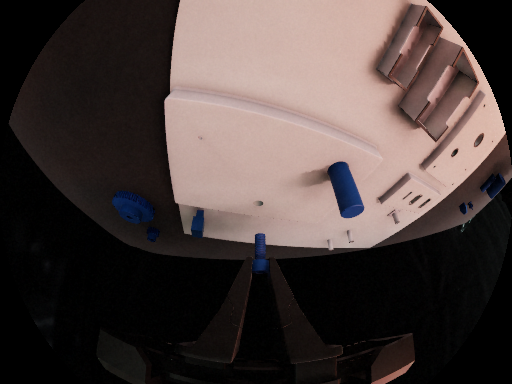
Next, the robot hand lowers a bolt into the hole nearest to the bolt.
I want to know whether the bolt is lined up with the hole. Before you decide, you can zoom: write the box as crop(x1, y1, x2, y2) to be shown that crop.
crop(190, 140, 320, 270)
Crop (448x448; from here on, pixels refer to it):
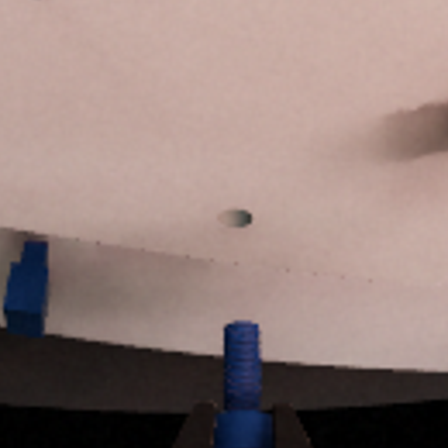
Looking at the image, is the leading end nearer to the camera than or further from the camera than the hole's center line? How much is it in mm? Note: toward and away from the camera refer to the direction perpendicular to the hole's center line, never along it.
5.5 mm nearer
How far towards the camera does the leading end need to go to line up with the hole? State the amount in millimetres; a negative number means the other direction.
-5.5
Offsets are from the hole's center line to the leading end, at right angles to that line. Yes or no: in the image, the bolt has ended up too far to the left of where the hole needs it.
No
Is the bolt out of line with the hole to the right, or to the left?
right
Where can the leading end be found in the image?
(241, 328)
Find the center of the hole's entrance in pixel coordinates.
(234, 219)
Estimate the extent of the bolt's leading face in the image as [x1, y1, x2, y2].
[223, 320, 260, 335]
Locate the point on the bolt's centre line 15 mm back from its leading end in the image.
(242, 393)
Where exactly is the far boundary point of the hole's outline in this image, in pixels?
(234, 228)
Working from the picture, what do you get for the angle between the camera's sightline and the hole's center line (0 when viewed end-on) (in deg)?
57.1
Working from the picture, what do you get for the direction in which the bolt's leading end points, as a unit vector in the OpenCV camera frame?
[0.01, -0.80, 0.60]
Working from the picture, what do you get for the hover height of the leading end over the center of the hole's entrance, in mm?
32.1
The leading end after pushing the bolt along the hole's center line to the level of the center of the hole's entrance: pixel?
(241, 206)
